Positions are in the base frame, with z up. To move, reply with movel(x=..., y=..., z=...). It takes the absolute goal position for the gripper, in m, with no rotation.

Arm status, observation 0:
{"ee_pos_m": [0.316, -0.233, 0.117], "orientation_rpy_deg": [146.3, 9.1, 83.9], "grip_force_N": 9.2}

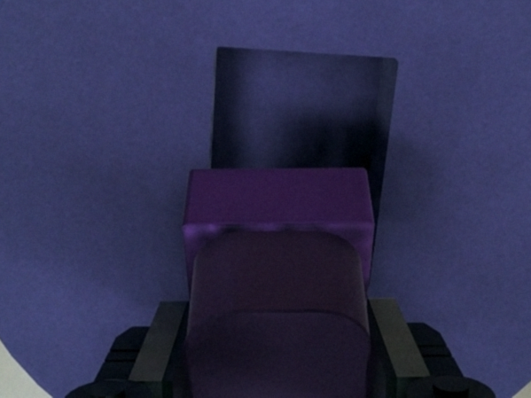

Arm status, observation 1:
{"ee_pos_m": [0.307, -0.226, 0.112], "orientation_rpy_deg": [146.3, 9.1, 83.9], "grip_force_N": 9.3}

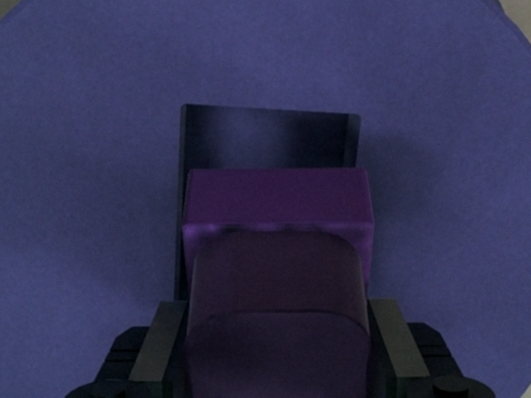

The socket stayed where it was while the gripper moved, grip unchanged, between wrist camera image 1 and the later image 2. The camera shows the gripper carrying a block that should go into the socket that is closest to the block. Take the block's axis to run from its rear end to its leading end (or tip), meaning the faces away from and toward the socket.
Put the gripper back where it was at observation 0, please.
movel(x=0.316, y=-0.233, z=0.117)
